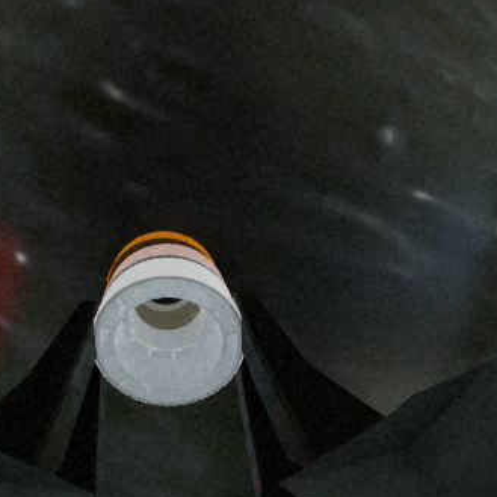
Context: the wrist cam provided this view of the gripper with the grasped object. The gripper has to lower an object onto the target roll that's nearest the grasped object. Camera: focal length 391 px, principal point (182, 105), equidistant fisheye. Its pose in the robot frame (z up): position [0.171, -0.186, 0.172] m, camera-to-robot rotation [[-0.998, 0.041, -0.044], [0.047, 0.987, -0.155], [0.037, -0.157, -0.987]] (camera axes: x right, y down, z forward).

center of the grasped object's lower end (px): (168, 319)
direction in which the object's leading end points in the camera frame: [-0.04, 0.16, 0.99]

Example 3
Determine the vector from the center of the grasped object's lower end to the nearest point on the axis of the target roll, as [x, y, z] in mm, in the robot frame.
[0.6, 7.2, 0.0]
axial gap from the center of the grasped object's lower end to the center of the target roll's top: 0.0204 m
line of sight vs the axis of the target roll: 22 degrees
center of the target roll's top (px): (167, 316)

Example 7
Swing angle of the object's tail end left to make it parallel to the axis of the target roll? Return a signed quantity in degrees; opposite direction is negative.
0

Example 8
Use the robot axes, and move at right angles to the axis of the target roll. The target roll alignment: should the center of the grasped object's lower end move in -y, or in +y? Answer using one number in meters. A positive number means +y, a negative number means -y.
0.0072
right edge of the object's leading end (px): (234, 317)
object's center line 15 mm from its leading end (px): (168, 342)

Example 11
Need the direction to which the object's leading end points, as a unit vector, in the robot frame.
[0.00, 0.00, -1.00]

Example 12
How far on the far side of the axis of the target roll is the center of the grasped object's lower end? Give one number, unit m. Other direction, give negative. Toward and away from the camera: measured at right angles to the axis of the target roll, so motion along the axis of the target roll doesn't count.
-0.0072
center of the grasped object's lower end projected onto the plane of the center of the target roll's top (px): (168, 296)
